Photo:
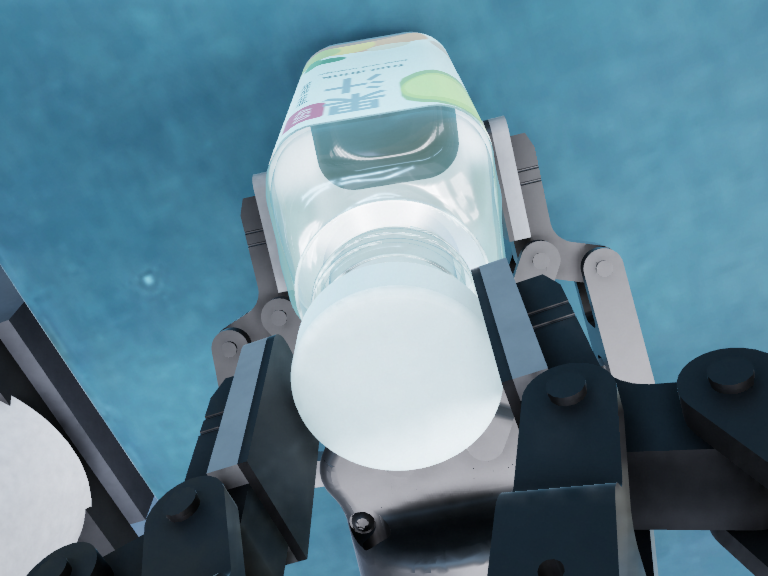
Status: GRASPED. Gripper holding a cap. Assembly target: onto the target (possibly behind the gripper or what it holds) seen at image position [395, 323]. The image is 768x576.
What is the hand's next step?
Swing the cap's rear end 4.0 deg farther from the camera, pivoting on its leading end. Then push it straight on.
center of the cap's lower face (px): [396, 354]
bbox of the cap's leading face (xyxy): [296, 261, 497, 438]
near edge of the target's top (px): [391, 252]
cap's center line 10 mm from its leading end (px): [396, 381]
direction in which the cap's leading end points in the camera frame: [0.01, -0.41, 0.91]
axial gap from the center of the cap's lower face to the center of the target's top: 11.4 mm
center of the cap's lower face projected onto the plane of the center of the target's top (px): [395, 324]
